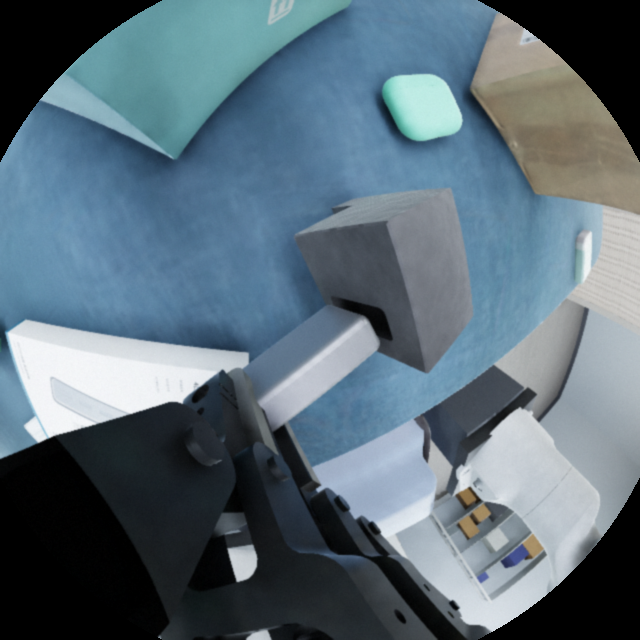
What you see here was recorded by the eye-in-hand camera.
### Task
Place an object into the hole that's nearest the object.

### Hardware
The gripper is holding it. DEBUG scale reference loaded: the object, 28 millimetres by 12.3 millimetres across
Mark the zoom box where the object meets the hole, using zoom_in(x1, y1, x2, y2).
zoom_in(220, 250, 410, 440)
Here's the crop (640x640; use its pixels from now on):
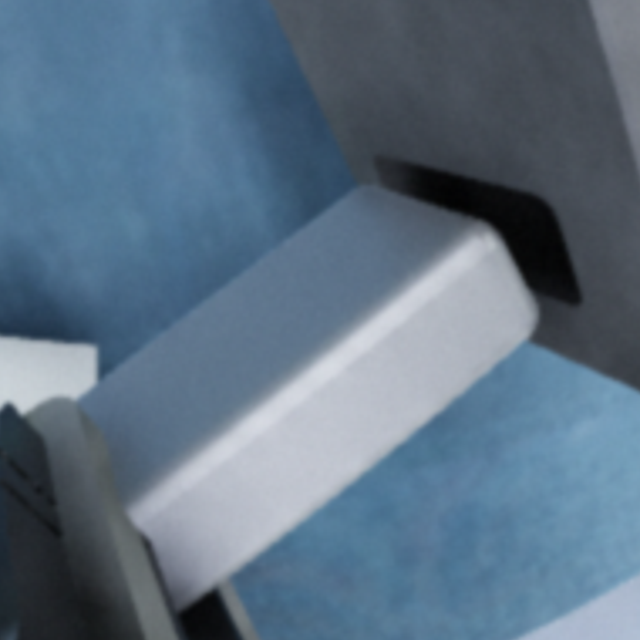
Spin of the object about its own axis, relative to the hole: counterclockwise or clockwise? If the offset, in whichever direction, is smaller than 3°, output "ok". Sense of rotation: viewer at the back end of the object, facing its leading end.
counterclockwise
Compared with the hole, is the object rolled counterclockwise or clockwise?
counterclockwise
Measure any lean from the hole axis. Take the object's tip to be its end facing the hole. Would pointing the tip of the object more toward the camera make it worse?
Yes
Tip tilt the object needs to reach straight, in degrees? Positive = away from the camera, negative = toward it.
+7.6°
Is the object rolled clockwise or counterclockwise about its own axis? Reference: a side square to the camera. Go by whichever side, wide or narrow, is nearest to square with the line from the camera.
clockwise
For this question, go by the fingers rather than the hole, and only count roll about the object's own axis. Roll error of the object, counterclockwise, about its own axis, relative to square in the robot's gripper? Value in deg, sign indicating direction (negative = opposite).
7.1
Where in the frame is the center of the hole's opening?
(468, 224)
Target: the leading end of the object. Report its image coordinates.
(450, 241)
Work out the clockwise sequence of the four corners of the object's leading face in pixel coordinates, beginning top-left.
(366, 176), (498, 217), (553, 322), (415, 258)
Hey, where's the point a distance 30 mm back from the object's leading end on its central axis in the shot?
(212, 426)
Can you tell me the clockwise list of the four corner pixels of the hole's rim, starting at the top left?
(368, 152), (550, 198), (586, 311), (409, 243)
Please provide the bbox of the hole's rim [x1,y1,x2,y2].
[368, 152, 586, 311]
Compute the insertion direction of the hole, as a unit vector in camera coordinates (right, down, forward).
[0.76, -0.57, 0.32]
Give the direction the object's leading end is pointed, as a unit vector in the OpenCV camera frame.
[0.78, -0.59, 0.20]
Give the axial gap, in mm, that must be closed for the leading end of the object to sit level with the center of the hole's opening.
2.9 mm
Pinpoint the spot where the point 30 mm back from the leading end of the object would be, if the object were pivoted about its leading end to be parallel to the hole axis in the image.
(213, 427)
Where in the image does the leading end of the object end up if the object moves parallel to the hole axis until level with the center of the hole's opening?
(470, 225)
